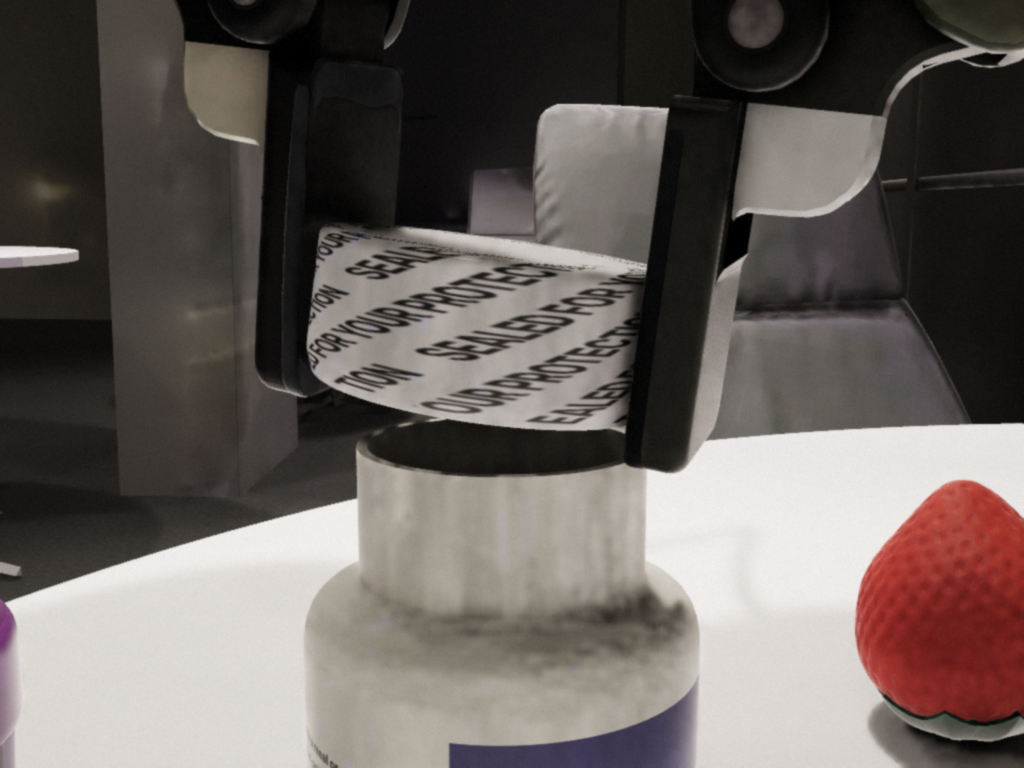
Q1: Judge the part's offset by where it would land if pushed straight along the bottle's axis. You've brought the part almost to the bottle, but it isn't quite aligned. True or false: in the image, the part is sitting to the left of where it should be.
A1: True
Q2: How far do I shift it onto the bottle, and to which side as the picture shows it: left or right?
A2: 3 mm to the right
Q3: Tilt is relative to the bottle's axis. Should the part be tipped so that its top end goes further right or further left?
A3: left
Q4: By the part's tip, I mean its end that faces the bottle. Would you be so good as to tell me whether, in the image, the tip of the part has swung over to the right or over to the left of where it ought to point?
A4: It has swung 8° over to the left.
